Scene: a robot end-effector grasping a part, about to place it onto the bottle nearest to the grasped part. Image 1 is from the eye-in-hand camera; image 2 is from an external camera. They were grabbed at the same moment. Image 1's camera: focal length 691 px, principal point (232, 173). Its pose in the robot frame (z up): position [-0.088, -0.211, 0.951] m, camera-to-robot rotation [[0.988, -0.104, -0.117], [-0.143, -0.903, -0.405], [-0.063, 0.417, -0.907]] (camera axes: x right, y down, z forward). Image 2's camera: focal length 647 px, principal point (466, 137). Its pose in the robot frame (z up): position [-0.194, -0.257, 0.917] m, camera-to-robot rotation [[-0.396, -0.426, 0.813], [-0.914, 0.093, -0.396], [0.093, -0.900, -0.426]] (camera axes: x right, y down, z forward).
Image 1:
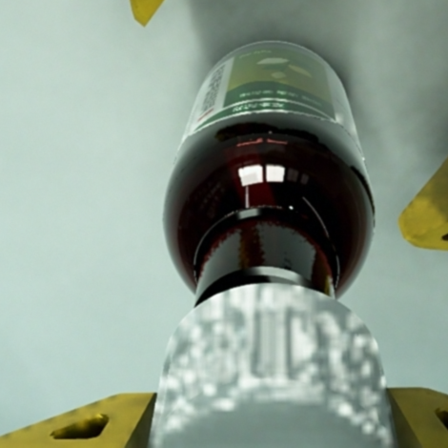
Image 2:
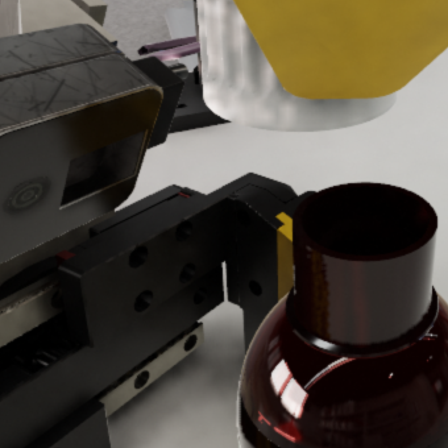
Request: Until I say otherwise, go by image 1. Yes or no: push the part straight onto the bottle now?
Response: No. Move the part 1.4 mm left and 10.5 mm away from the camera. Then guide it straight on.
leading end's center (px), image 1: (272, 374)
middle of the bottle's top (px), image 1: (263, 329)
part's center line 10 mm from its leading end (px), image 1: (272, 428)
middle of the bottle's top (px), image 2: (366, 217)
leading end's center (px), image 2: (303, 93)
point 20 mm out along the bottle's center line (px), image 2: (369, 115)
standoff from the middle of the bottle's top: 23.5 mm
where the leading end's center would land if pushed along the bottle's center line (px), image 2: (305, 217)
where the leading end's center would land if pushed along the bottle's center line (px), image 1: (273, 278)
